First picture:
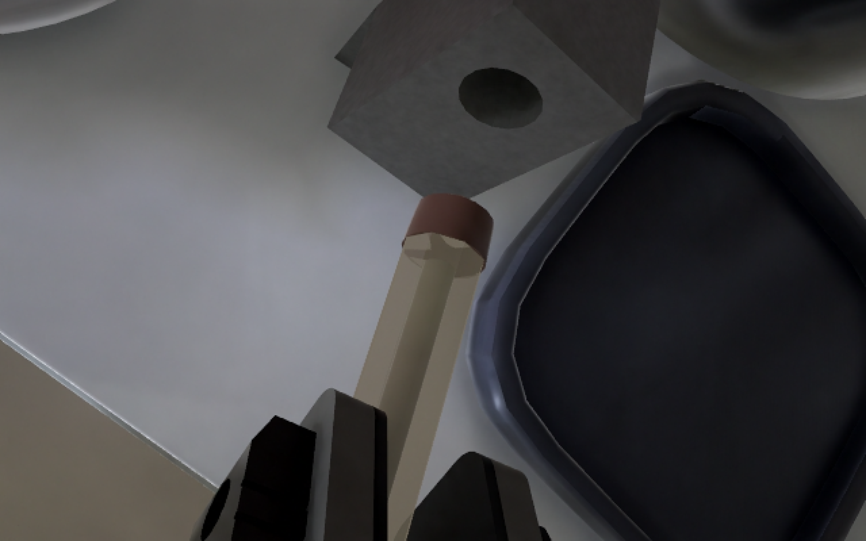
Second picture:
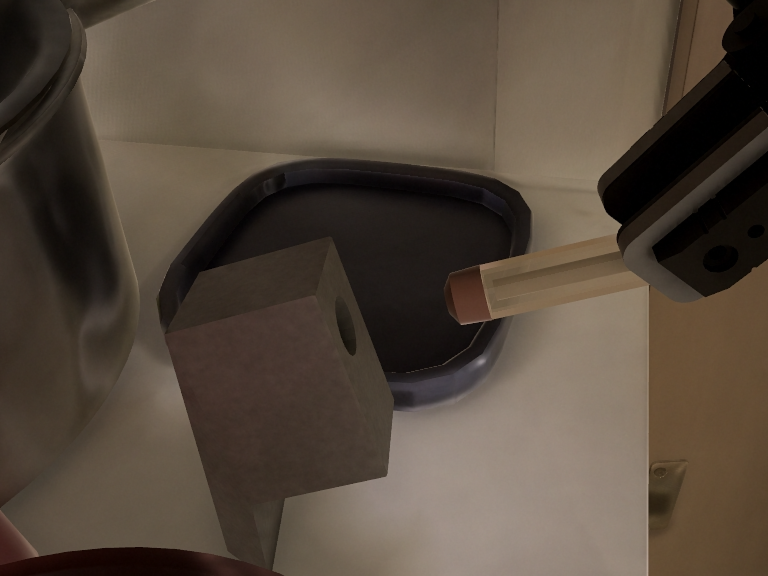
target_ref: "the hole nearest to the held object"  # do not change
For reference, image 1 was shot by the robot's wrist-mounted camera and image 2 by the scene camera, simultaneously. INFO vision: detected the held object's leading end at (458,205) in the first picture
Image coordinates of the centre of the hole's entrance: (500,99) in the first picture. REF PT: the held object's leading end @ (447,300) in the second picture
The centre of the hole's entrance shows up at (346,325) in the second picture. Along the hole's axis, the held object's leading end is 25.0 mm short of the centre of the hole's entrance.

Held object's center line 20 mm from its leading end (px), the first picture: (423,321)
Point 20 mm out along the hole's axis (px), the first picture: (473,192)
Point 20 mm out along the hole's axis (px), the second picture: (427,305)
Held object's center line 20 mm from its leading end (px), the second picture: (534,281)
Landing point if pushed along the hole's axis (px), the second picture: (342,327)
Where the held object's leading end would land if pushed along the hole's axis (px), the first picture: (493,86)
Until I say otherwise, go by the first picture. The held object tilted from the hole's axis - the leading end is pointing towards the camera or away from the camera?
Towards
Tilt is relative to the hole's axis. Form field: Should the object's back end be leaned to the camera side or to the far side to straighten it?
The back end should be leaned 2° to the camera side.
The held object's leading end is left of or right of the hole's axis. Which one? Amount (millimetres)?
1.7 mm left
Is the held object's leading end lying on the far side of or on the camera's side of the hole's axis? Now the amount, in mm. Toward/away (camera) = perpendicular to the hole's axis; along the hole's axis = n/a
2.7 mm to the camera's side
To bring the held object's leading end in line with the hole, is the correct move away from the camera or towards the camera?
Away
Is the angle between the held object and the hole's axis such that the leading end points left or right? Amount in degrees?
1 deg right
